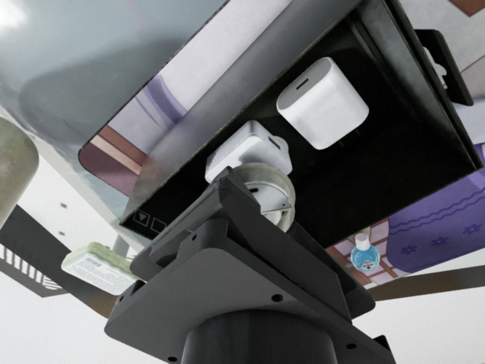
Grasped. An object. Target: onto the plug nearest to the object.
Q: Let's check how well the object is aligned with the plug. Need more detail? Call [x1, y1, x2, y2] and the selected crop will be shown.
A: [160, 70, 350, 260]
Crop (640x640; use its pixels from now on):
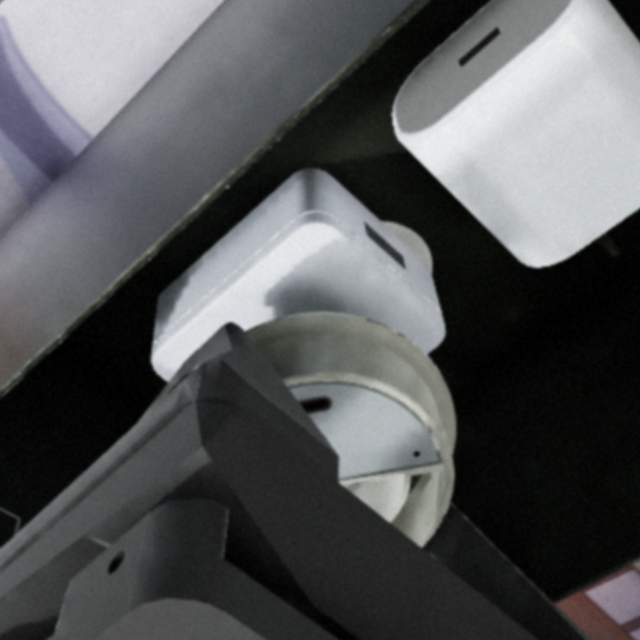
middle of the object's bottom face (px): (316, 435)
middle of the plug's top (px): (297, 350)
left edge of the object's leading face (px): (178, 447)
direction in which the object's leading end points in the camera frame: [-0.03, -0.48, 0.88]
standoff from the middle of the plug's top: 21.1 mm
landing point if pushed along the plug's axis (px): (310, 369)
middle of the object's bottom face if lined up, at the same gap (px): (301, 416)
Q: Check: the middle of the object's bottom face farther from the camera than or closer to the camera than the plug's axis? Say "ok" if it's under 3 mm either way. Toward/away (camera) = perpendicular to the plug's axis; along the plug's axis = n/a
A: farther
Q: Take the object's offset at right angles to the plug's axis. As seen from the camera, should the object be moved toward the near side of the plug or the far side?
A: near
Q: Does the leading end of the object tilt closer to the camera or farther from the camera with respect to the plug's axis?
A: farther
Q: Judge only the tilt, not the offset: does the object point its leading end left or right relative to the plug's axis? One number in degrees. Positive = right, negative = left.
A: -1
